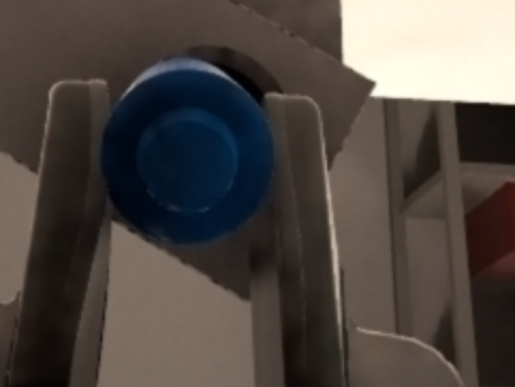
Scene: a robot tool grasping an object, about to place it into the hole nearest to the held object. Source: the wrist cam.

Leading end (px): (183, 121)
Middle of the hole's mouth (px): (209, 126)
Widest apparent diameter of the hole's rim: 166 px
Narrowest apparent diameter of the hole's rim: 162 px
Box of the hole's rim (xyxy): [128, 45, 291, 211]
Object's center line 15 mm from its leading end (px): (185, 142)
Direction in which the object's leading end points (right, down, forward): [-0.01, 0.01, 1.00]

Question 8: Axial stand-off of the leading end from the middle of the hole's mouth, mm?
Hard to tell when looking along the axis: roughly 2 to 18 mm. A side view would settle it.
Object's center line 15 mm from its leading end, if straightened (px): (186, 110)
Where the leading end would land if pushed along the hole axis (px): (180, 130)

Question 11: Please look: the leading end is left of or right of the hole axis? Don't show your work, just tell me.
Left

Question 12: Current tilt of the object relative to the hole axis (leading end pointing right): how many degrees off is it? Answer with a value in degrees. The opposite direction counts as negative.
0

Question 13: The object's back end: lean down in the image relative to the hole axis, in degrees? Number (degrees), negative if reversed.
14

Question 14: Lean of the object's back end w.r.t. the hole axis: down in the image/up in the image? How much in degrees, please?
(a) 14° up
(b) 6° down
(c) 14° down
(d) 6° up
c

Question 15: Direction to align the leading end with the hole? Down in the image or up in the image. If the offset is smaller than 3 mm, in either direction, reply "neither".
neither
